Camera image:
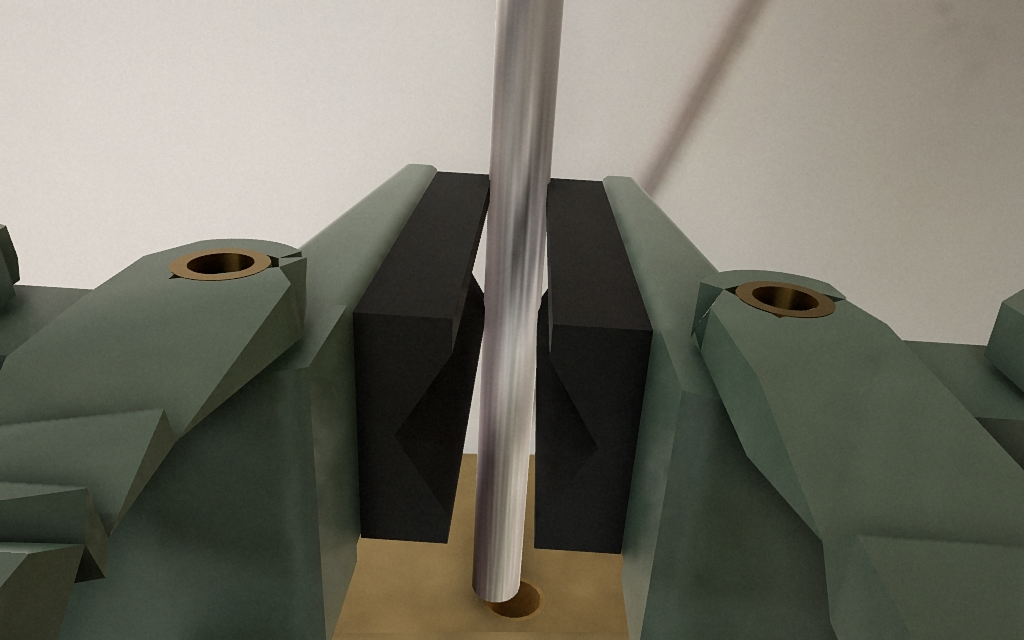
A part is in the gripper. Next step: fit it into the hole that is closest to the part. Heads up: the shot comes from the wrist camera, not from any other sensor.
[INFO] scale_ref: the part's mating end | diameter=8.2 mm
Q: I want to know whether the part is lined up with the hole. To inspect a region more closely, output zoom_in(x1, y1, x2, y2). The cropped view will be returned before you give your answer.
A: zoom_in(350, 360, 630, 640)
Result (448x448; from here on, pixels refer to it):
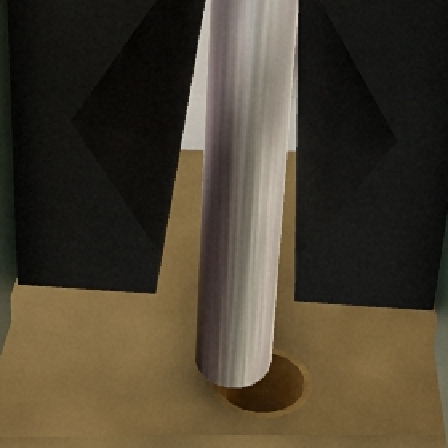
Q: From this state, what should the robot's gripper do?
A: Tilt the part's rear end 5° away from the camera, pivoting on its leading end. Shift the part 3.1 mm right and 1.7 mm toward the camera. Then guide it straight in.
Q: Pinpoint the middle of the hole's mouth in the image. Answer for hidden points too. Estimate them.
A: (260, 381)
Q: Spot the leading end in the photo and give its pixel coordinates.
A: (232, 361)
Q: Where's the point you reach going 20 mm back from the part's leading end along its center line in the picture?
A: (241, 209)
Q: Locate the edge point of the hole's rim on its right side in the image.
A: (305, 383)
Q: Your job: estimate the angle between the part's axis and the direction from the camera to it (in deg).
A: 46
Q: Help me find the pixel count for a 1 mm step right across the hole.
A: 9.4
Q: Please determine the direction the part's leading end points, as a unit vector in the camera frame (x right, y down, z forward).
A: [-0.05, 0.91, 0.40]
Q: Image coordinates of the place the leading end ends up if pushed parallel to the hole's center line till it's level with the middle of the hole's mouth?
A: (232, 368)
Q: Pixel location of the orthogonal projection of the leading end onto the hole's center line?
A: (261, 374)
